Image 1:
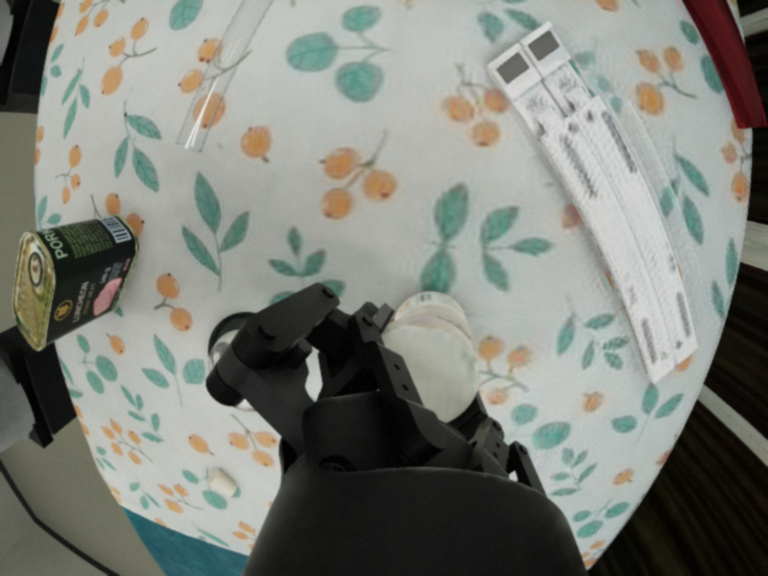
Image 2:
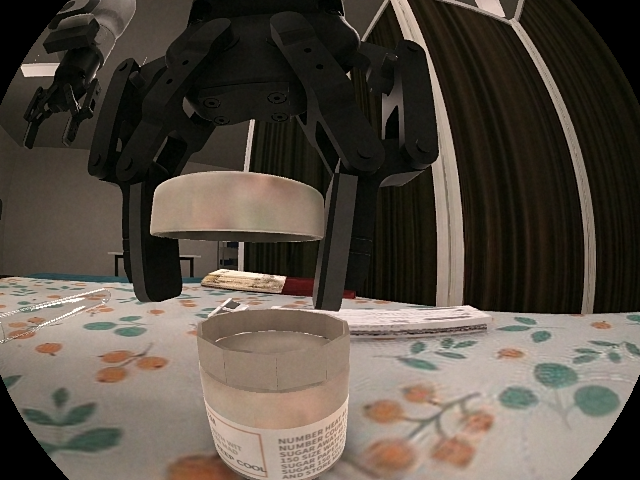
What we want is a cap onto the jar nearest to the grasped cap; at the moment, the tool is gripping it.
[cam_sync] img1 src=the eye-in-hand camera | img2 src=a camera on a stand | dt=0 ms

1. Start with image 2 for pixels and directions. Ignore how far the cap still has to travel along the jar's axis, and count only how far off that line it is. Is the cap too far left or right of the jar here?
left

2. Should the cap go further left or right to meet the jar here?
right

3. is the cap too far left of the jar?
yes
